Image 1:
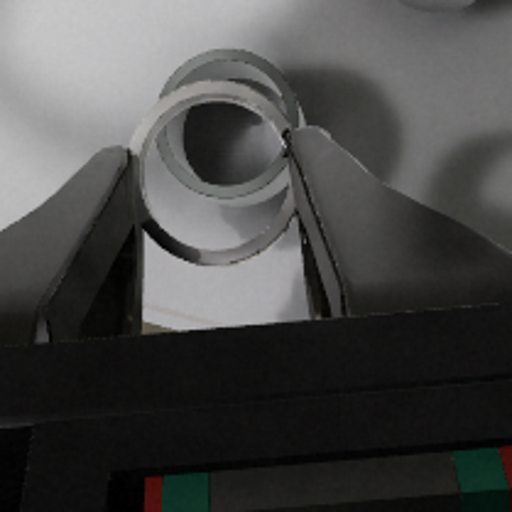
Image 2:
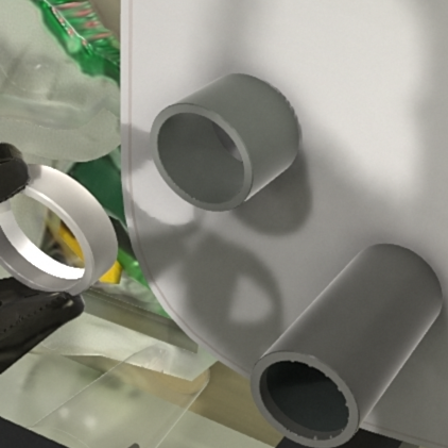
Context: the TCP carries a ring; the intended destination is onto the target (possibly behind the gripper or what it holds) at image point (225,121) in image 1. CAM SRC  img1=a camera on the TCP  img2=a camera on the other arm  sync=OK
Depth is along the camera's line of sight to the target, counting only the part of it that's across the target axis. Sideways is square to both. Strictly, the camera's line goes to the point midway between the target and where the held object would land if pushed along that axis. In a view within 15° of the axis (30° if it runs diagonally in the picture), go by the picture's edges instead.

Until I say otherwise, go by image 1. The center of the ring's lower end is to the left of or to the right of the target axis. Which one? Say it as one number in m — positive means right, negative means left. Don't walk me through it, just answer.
0.0023
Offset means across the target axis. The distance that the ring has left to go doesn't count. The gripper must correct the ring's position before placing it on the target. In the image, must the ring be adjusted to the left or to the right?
To the left
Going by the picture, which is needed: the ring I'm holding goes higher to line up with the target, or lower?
higher
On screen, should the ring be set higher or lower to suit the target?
higher
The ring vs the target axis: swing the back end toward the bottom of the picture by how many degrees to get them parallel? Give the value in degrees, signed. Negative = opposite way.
0
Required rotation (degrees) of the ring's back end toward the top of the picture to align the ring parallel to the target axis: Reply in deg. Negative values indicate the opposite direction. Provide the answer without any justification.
0
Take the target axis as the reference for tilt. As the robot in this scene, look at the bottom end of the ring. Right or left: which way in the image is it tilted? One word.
left
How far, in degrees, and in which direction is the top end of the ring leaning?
4° to the right
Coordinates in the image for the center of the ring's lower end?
[217, 175]
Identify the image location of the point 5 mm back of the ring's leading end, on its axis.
[215, 172]
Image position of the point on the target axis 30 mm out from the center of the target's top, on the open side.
[204, 98]
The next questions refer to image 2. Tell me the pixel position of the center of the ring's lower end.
[59, 222]
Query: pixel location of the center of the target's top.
[200, 159]
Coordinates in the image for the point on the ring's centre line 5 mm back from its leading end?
[42, 234]
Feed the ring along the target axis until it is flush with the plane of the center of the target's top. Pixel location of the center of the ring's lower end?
[156, 161]
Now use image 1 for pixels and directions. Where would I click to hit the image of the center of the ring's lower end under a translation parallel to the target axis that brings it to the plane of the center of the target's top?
[238, 191]
